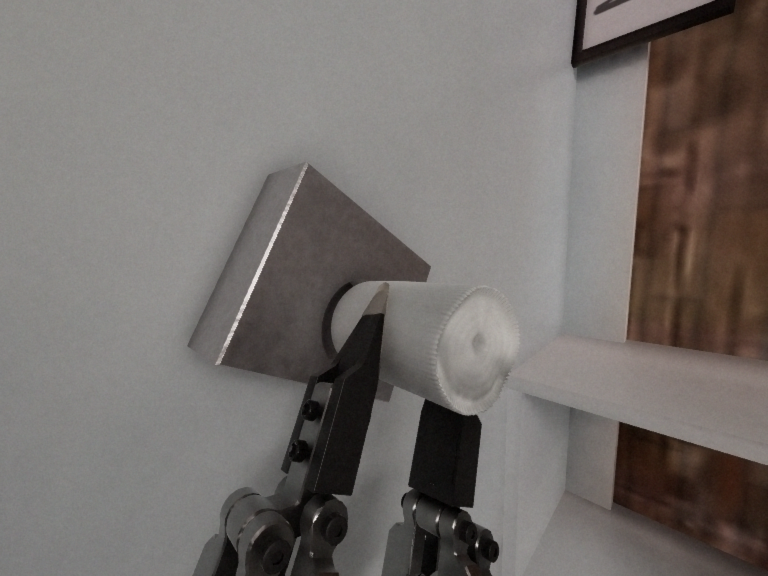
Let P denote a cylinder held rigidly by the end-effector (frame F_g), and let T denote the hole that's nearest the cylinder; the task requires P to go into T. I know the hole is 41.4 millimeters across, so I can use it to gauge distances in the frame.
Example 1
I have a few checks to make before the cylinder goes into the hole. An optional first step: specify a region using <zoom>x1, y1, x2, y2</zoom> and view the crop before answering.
<zoom>260, 160, 630, 530</zoom>
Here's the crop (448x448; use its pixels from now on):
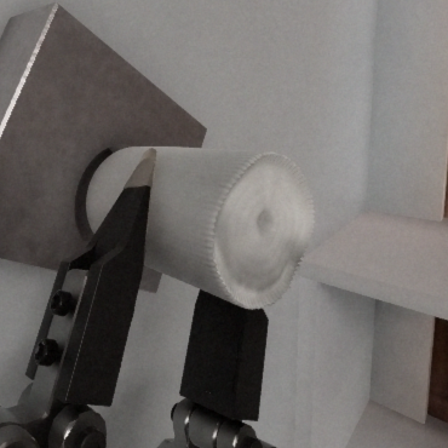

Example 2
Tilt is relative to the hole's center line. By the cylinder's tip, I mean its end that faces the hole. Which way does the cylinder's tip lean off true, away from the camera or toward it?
Away

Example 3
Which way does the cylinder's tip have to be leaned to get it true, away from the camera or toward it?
Toward

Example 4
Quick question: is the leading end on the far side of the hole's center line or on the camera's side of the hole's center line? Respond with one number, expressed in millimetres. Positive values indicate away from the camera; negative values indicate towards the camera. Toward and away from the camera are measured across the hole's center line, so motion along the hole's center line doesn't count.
+0.8

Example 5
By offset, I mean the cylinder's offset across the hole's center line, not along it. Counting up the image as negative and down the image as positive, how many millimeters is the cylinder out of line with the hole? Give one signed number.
-1.1 mm

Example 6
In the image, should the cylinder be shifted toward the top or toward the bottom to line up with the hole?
Toward the bottom

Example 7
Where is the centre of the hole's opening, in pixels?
(119, 199)

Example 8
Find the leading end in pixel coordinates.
(130, 198)

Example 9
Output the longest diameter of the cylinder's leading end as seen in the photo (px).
103

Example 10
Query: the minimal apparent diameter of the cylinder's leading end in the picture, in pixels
85

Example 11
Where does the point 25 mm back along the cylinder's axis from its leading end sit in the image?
(171, 207)

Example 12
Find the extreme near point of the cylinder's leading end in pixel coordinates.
(84, 188)

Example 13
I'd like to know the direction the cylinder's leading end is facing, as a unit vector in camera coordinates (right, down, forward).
[-0.56, -0.02, 0.83]

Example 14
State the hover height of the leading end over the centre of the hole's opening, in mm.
5.0

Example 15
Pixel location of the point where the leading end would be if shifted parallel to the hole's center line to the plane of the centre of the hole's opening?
(121, 196)
